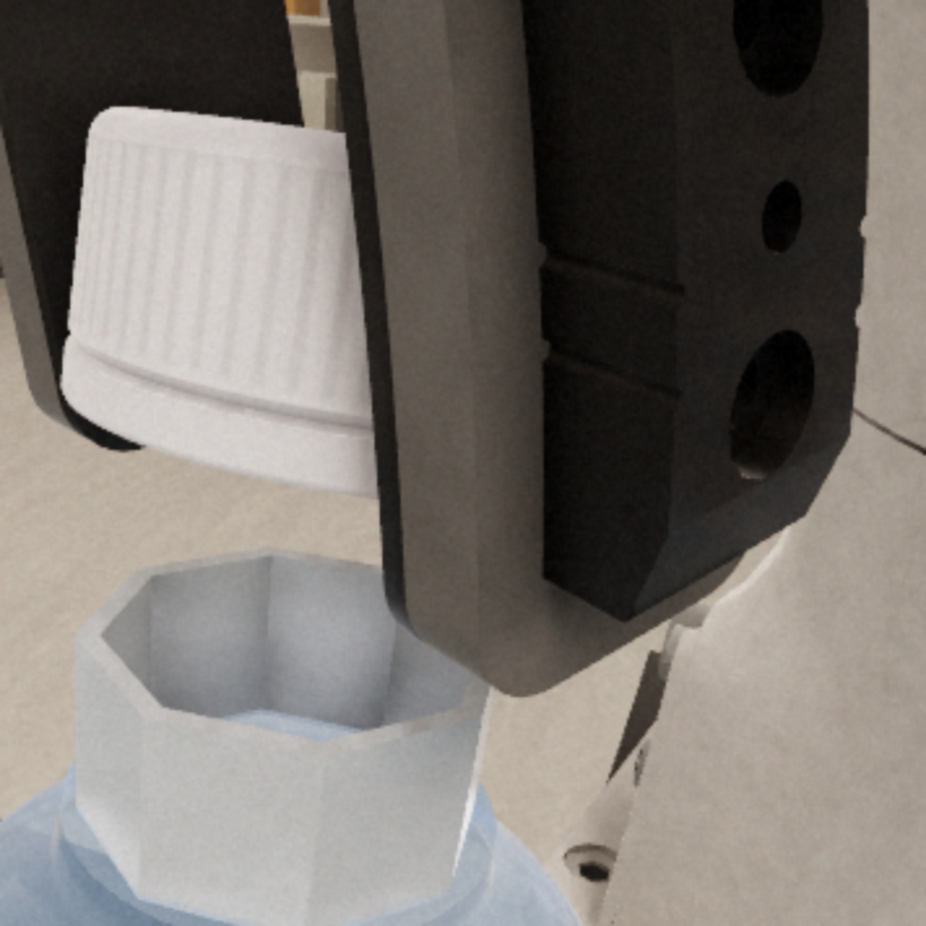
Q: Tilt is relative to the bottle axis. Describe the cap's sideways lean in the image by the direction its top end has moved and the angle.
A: Right, 5°
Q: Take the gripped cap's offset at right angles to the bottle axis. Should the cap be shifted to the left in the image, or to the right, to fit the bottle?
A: It should be shifted to the left.
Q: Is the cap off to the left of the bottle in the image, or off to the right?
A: It's off to the right.
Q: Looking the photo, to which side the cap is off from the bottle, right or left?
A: Right
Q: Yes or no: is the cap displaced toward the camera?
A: No
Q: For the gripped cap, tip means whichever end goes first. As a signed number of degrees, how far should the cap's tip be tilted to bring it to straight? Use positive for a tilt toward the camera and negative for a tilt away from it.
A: -5°
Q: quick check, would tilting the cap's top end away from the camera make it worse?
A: yes
